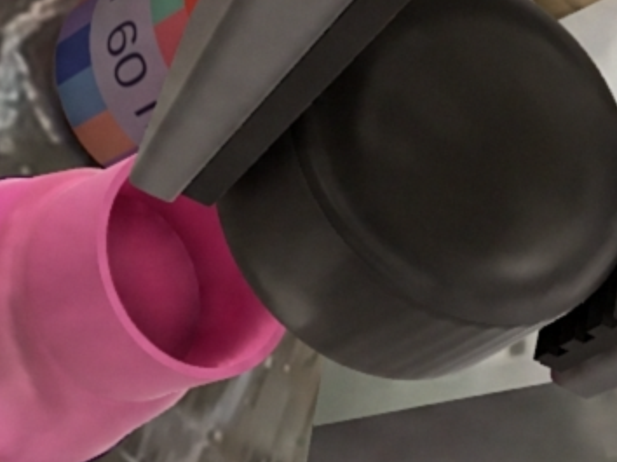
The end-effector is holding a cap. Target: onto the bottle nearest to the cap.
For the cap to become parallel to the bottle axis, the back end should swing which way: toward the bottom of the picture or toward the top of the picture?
Down
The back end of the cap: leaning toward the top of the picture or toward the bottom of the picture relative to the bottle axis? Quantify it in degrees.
Up, 11°
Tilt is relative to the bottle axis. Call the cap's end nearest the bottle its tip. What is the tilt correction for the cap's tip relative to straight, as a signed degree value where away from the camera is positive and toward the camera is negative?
-10°
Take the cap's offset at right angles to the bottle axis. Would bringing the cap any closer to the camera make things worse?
Yes
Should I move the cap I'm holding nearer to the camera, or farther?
I should move it farther.
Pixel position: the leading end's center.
(381, 204)
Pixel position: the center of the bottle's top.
(201, 257)
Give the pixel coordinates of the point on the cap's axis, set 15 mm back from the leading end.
(460, 141)
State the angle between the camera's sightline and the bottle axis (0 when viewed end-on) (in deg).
38°
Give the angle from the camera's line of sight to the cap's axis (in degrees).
36°
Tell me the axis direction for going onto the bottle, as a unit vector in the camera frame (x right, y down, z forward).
[-0.58, 0.25, 0.78]
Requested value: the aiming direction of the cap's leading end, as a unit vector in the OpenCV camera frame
[-0.36, 0.37, 0.86]
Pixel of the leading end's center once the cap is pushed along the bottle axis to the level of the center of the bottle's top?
(195, 274)
